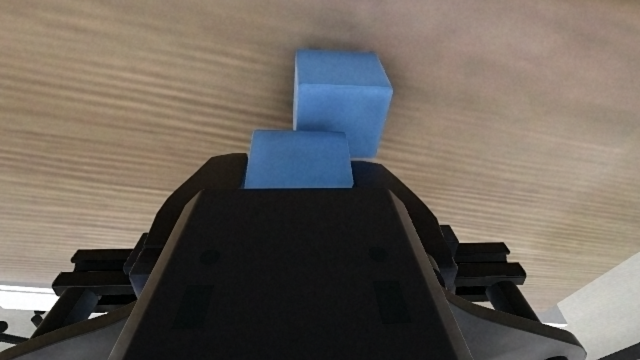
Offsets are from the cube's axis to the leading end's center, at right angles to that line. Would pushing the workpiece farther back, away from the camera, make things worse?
Yes

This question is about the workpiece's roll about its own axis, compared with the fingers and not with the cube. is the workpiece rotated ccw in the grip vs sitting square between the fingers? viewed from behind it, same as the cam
no

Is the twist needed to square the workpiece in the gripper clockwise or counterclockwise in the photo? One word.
counterclockwise

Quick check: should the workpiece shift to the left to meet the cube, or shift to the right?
It should shift to the right.

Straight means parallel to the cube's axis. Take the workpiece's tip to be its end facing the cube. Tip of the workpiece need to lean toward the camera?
No

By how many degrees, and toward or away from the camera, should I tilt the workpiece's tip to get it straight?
2 degrees, away from the camera.
